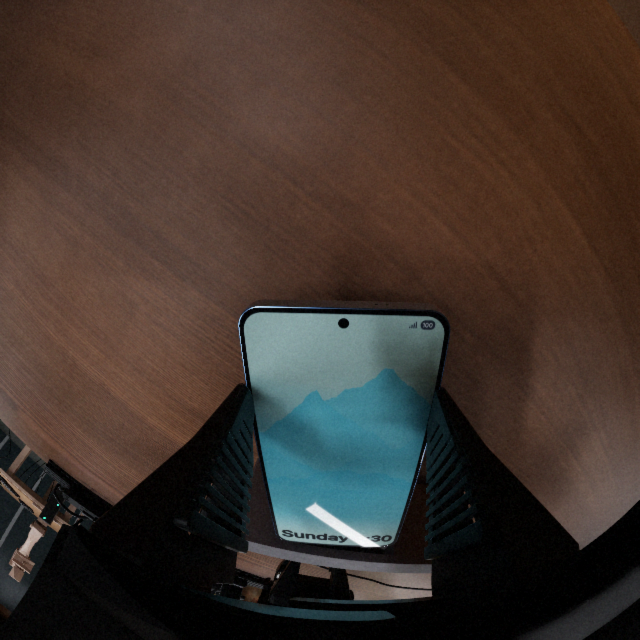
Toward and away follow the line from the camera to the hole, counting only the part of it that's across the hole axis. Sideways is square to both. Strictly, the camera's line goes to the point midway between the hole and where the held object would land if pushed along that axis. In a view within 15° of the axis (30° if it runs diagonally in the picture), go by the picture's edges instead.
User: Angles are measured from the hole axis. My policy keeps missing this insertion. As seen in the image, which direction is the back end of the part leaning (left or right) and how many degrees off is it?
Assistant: Left, 12 degrees

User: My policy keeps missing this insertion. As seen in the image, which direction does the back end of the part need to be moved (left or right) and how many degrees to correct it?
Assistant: Right, 12 degrees

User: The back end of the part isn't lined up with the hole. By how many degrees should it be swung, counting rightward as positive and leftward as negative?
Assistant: +12°

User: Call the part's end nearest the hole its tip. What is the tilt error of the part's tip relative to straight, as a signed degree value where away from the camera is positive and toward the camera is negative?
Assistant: -5°

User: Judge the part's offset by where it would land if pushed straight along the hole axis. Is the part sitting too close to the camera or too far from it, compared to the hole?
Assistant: Too close

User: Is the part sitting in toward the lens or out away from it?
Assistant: in

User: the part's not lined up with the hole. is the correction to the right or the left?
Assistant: to the right

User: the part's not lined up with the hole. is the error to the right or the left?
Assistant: to the left

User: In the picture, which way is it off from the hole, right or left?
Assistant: left

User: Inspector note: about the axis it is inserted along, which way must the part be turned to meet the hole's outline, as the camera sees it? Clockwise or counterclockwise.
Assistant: clockwise

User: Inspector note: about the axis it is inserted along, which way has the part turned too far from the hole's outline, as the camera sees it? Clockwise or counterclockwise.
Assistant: counterclockwise
